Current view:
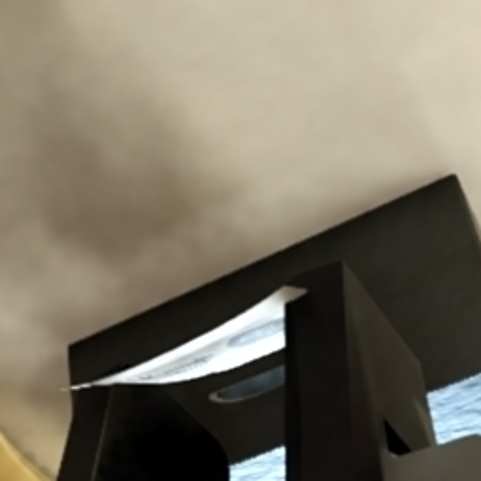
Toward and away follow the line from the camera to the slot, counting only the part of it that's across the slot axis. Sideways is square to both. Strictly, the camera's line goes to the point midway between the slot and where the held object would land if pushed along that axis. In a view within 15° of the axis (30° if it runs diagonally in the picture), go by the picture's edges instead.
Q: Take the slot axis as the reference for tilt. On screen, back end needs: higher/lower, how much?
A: Higher, 13°
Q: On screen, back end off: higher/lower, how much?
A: Lower, 13°
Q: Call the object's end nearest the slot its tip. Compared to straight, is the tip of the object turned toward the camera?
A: No
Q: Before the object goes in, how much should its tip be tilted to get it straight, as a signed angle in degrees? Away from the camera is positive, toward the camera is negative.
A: -21°
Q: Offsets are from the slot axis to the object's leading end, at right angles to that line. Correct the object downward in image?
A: Yes
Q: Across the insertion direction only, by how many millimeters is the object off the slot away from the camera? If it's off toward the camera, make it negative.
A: -1.8 mm
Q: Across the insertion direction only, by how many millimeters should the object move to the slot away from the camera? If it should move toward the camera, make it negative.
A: +1.8 mm
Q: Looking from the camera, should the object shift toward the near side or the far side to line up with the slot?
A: Far side
